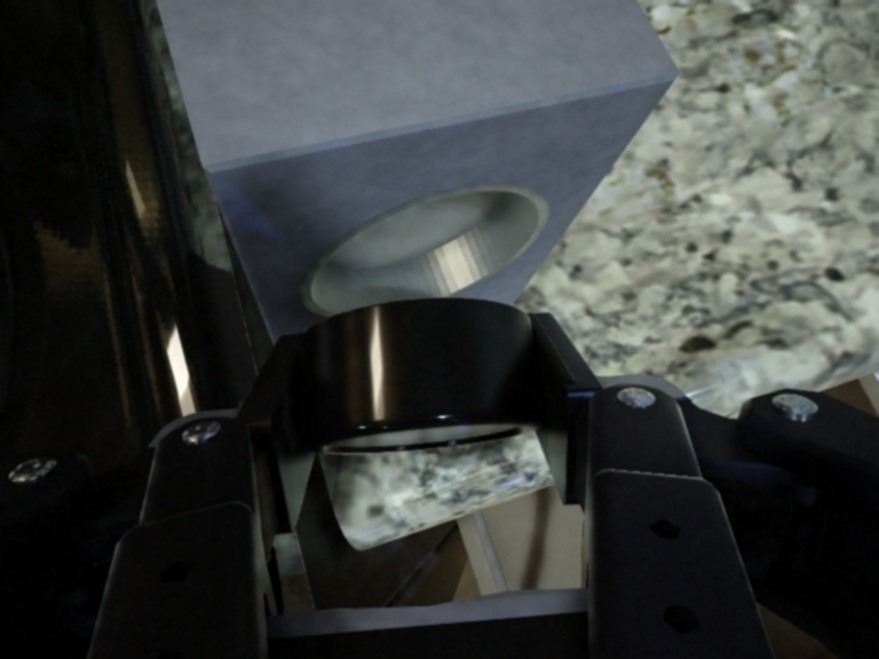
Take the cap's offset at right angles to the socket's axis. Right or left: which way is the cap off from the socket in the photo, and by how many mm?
Left, 7.5 mm

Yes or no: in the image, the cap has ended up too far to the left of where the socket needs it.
Yes

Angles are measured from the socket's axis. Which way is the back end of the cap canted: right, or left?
It's canted left.

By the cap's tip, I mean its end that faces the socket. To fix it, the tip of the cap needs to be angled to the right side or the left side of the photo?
It needs to be angled to the left side.
